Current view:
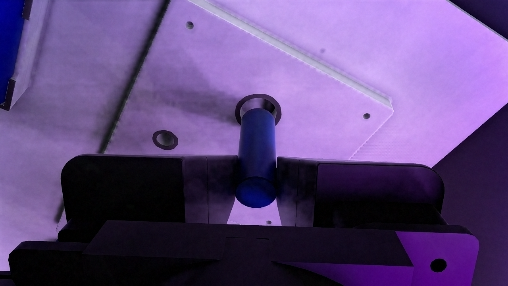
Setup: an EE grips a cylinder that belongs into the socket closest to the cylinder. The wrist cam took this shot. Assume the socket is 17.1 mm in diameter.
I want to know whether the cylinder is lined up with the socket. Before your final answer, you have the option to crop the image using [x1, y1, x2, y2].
[180, 50, 350, 220]
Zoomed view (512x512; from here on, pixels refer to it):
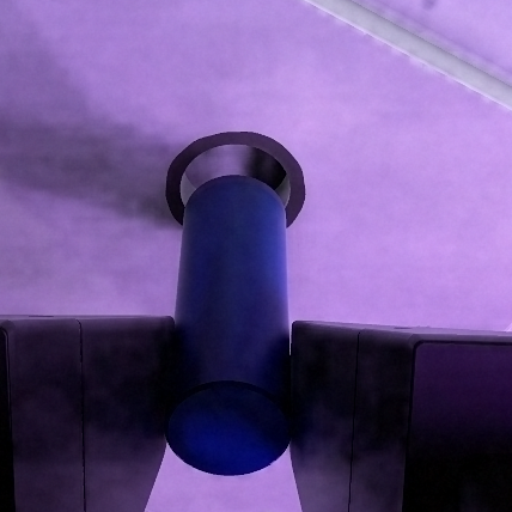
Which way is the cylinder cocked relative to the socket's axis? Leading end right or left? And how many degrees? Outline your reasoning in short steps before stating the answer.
Leading end at (234, 217)
30 mm back along its center line: (231, 336)
If it were straight, that would be at (232, 350)
The difference has a component of 0.9 px left
At about 7.36 px/mm, that's 0.9 / 7.36 = 0.1 mm
Its tail end leans asin(0.1 / 30) = 0° that way
Answer: 0°
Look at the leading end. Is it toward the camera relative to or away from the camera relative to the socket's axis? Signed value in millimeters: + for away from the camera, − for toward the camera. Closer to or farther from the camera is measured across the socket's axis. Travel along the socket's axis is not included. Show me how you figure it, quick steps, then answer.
Leading end at (234, 217), socket at (235, 190)
Gap along the axis ≈ 3.2 mm
Pushed straight in, it lands at (235, 204)
Its miss has a component of 14.4 px away from the camera
Scale that way ≈ 5.17 px/mm
Offset = 14.4 / 5.17 = 2.8 mm
Answer: 2.8
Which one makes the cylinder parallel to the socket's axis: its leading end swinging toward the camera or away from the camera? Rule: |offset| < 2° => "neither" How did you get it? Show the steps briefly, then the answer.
If it were straight, the cylinder would be seen about 37° from end-on
It's seen about 33° from end-on
Its tail end leans 37 - 33 = 4° toward the camera, so its leading end points away from the camera
Answer: Toward
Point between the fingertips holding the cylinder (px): (242, 346)
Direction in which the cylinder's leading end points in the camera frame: [0.02, -0.58, 0.81]
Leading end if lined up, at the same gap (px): (234, 202)
